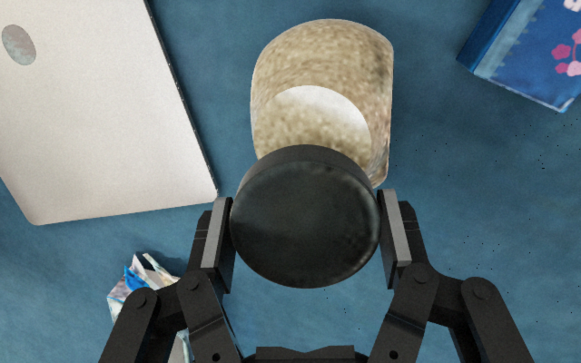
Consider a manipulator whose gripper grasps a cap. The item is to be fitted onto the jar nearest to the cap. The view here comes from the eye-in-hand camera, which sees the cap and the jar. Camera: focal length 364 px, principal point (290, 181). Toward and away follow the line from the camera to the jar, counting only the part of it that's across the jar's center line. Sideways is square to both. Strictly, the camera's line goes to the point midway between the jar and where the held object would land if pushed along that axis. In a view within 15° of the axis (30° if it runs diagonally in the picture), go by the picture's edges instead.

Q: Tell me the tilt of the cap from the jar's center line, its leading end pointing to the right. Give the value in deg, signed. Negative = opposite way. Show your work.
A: Leading end at (305, 209)
10 mm back along its center line: (305, 220)
If it were straight, that would be at (300, 220)
The difference has a component of 4.1 px to the right
At about 2.24 px/mm, that's 4.1 / 2.24 = 1.8 mm
Its back end leans asin(1.8 / 10) = 10° that way, so its leading end points to the left
So: -10
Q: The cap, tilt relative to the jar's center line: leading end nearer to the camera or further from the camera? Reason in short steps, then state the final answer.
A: Leading end at (305, 209)
10 mm back along its center line: (305, 220)
If it were straight, that would be at (300, 220)
The difference has a component of 1.4 px nearer to the camera
At about 1.83 px/mm, that's 1.4 / 1.83 = 0.8 mm
Its back end leans asin(0.8 / 10) = 5° that way, so its leading end points further from the camera
So: Further
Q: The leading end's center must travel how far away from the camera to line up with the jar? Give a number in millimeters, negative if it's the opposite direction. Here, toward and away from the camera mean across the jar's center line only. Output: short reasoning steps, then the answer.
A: Leading end at (305, 209), jar at (310, 145)
Gap along the axis ≈ 7.5 mm
Pushed straight on, it lands at (308, 201)
Its miss has a component of 51.2 px further from the camera
Scale that way ≈ 1.87 px/mm
Offset = 51.2 / 1.87 = 27.4 mm
So: -27.4
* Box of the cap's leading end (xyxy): [236, 144, 375, 263]
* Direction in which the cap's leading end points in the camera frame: [0.05, -0.45, 0.89]
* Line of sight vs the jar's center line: 24°
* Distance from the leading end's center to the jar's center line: 29.2 mm
